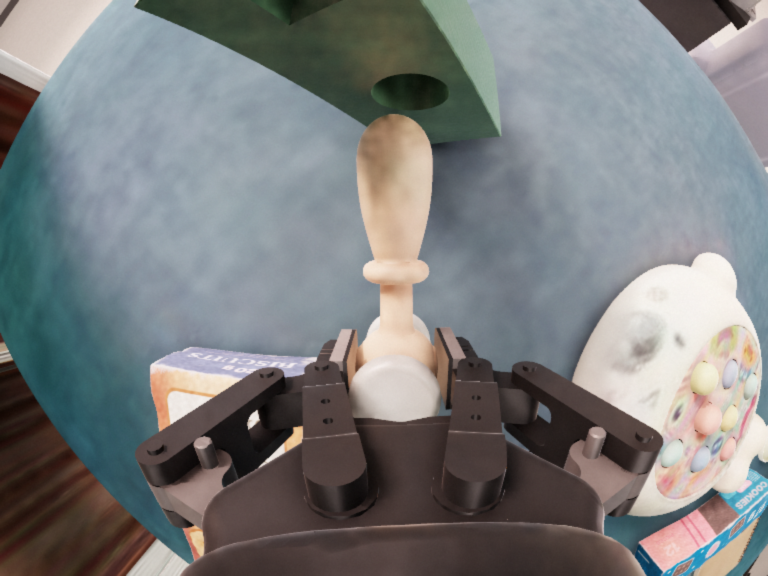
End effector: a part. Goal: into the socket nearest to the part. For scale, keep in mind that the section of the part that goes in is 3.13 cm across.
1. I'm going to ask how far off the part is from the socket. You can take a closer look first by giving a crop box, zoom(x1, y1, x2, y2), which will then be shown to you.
zoom(240, 0, 650, 410)
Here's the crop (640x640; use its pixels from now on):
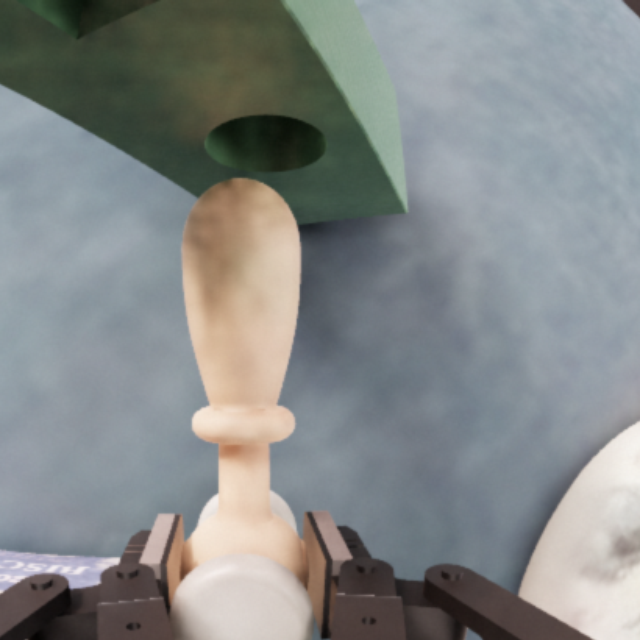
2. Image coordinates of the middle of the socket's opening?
(266,146)
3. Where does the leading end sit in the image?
(239,180)
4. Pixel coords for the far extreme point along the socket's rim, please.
(264,172)
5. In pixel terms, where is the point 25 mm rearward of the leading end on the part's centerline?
(241,269)
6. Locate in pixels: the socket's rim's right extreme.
(326,148)
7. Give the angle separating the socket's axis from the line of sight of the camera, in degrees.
60
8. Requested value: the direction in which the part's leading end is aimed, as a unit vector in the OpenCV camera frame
[-0.01, -0.98, -0.19]
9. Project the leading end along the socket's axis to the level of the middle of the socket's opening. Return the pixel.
(239,151)
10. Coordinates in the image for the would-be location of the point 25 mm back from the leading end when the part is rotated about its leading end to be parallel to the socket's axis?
(239,266)
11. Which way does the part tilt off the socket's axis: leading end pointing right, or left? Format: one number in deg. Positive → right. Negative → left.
-1
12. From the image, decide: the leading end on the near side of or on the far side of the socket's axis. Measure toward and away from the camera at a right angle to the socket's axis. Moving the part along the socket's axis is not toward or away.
far side
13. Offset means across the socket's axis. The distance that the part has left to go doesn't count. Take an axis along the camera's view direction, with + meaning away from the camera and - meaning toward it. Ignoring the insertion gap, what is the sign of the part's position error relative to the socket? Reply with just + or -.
+
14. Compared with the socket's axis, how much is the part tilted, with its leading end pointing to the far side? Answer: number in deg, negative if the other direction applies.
-8
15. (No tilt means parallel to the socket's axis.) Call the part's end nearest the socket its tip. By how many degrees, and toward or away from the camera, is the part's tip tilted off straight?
8 degrees, toward the camera.
